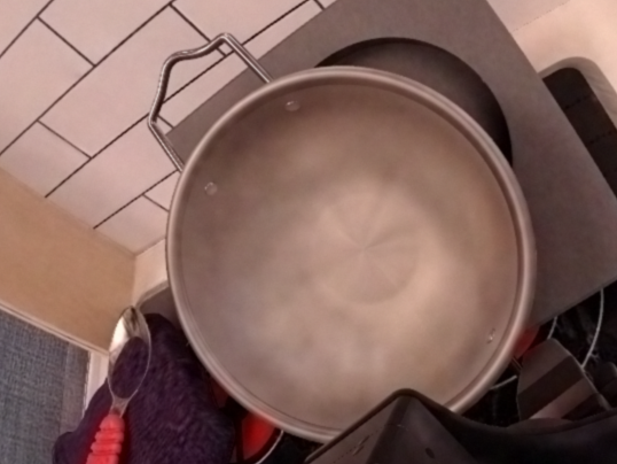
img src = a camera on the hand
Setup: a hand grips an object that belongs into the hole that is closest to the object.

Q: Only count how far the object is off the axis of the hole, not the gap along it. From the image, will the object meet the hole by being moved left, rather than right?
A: No
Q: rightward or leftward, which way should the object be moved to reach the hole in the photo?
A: rightward
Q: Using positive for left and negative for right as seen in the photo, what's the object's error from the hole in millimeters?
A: +5 mm
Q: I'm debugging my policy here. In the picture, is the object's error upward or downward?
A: Downward
